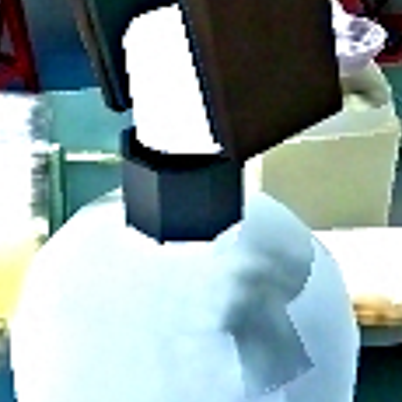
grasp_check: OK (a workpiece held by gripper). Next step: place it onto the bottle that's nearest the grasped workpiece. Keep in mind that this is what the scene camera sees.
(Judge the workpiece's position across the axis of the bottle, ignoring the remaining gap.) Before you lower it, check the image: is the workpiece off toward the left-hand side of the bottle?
No
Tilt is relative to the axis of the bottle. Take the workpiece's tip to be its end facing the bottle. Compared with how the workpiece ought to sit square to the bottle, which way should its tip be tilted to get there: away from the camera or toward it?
Away from the camera
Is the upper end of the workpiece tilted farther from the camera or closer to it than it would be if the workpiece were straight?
farther
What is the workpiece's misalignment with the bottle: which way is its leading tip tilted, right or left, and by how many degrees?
Right, 7 degrees
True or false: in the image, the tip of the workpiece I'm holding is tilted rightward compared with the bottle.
True
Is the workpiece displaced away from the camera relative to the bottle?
No
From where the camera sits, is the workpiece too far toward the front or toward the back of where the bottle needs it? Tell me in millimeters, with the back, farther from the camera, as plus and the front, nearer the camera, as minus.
-4.1 mm
